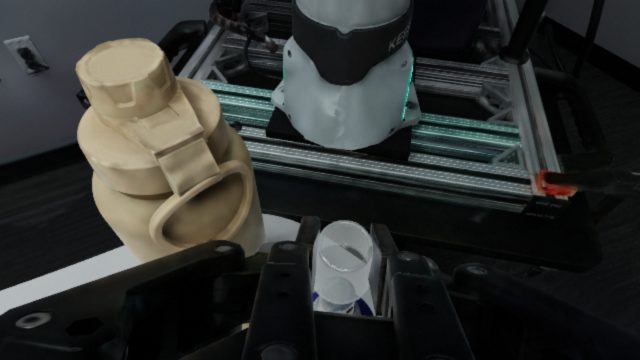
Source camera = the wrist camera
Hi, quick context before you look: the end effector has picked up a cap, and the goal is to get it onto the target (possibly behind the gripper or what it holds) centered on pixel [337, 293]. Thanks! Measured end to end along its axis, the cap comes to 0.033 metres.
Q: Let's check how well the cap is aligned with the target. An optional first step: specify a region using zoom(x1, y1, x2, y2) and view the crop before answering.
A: zoom(250, 210, 400, 360)
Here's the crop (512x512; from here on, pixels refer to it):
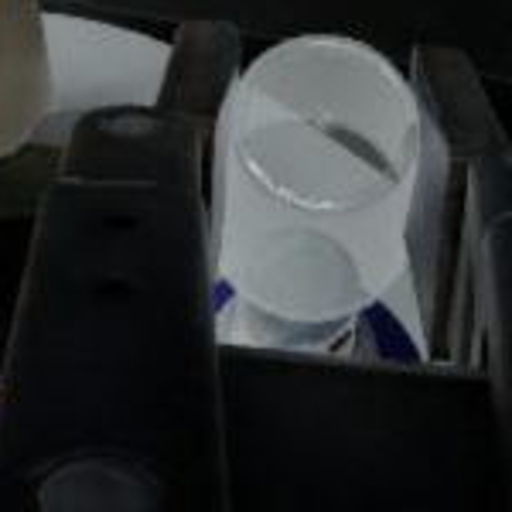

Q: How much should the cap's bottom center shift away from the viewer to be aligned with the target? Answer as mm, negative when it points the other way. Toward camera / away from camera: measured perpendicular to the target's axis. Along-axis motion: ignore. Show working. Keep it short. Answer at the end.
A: Bottom at (308, 214), target at (299, 284)
Gap along the axis ≈ 18.3 mm
Pushed straight on, it lands at (301, 271)
Its miss has a component of 13.0 px away from the viewer
Scale that way ≈ 6.82 px/mm
Offset = 13.0 / 6.82 = 1.9 mm
So: -1.9

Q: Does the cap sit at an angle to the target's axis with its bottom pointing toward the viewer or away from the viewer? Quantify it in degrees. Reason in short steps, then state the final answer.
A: If it were straight, the cap would be seen about 25° from end-on
It's seen about 18° from end-on
Its tail end leans 25 - 18 = 7° toward the viewer, so its bottom points away from the viewer
So: away, 7°

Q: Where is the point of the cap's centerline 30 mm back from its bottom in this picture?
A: (322, 129)

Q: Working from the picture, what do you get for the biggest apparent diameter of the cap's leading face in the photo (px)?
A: 213 px

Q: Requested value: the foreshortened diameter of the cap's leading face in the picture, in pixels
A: 204 px

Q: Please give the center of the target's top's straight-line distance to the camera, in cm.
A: 18.8 cm

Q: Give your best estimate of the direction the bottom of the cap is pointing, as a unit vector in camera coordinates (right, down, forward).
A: [-0.01, 0.52, 0.85]

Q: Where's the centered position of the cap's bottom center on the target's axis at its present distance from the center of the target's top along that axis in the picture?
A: (306, 228)

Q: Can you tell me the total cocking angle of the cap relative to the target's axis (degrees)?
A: 7°
